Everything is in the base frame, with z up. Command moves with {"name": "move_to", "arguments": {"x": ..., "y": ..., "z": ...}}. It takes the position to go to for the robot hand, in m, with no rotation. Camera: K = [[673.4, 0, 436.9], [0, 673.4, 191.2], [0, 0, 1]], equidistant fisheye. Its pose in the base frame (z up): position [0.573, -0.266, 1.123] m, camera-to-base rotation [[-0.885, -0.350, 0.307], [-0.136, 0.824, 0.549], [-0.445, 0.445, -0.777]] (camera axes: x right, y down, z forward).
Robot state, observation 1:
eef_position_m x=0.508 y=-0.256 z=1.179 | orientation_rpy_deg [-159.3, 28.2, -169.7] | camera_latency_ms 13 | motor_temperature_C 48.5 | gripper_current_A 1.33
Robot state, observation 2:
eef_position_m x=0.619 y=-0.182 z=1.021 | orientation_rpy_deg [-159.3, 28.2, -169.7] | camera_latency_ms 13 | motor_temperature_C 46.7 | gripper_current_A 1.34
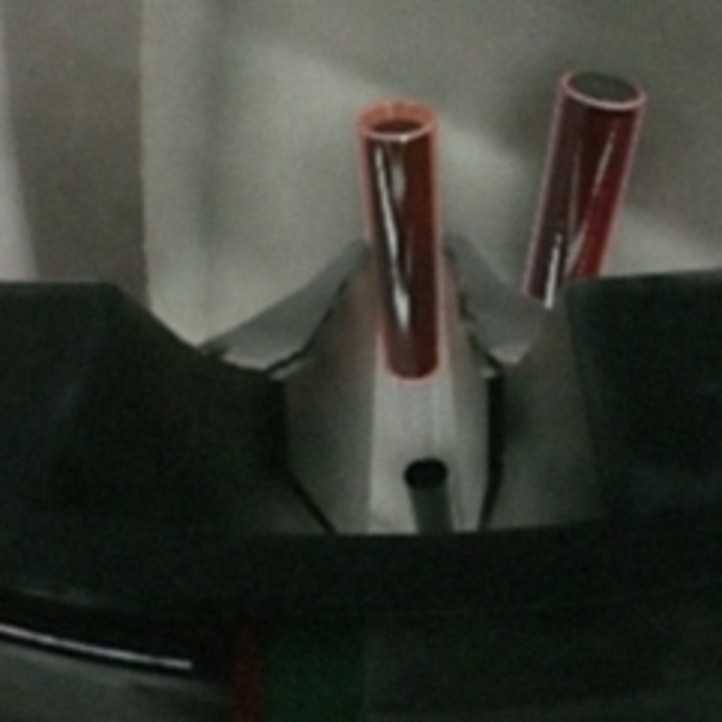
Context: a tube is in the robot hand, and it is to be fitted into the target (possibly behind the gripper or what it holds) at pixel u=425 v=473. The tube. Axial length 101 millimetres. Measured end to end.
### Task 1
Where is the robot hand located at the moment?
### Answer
x=0.619 y=-0.182 z=1.021

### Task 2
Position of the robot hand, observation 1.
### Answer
x=0.508 y=-0.256 z=1.179
